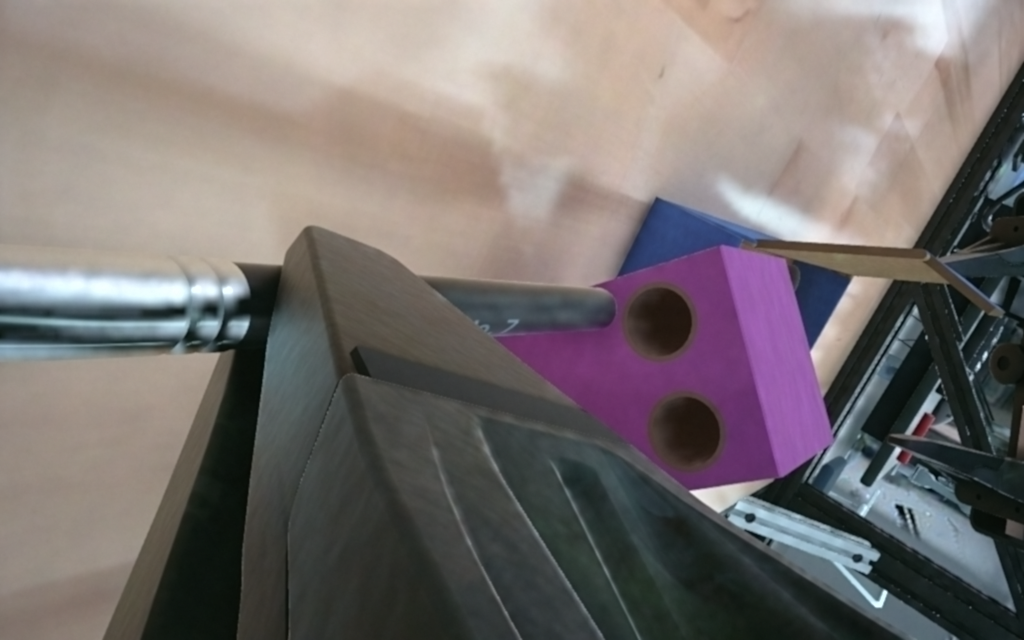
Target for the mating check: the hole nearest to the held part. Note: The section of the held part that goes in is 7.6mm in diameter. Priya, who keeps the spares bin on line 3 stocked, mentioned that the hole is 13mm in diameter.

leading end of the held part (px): (602, 309)
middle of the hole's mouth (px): (658, 321)
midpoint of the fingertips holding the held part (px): (295, 281)
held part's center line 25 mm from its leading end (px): (531, 308)
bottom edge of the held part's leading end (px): (602, 328)
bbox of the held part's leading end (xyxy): [584, 289, 620, 328]
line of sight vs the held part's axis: 24 degrees
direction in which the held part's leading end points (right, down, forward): [0.51, -0.01, 0.86]
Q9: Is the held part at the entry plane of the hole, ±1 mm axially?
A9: no
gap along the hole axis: 17.4 mm
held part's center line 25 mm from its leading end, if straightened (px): (527, 308)
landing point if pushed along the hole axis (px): (642, 309)
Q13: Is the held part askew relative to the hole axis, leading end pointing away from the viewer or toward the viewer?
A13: away
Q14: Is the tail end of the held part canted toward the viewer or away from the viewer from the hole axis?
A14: toward
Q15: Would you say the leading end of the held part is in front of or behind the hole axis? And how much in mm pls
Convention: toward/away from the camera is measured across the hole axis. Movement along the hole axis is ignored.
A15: behind, 3.3 mm
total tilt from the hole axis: 2 degrees
